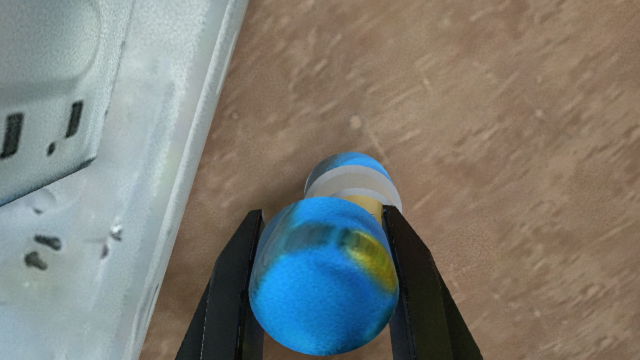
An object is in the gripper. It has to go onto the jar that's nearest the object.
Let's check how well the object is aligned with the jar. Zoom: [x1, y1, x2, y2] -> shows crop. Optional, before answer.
[230, 110, 480, 360]
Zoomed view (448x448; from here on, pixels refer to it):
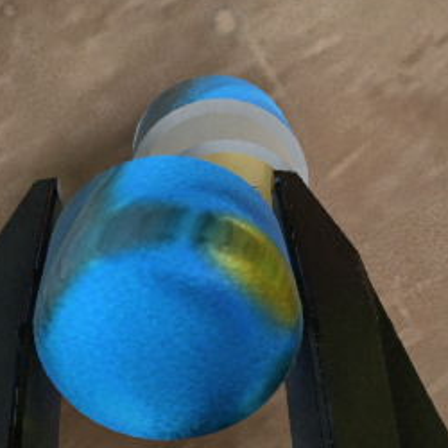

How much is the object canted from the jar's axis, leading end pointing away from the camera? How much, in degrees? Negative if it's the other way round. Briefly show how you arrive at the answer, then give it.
If it were straight, the object would be seen about 25° from end-on
It's seen about 32° from end-on
Its back end leans 32 - 25 = 7° further from the camera, so its leading end points nearer to the camera
Answer: -7

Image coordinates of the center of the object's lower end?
[167, 258]

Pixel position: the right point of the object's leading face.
[284, 247]

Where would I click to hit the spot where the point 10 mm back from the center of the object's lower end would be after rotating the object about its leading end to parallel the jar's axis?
[167, 291]
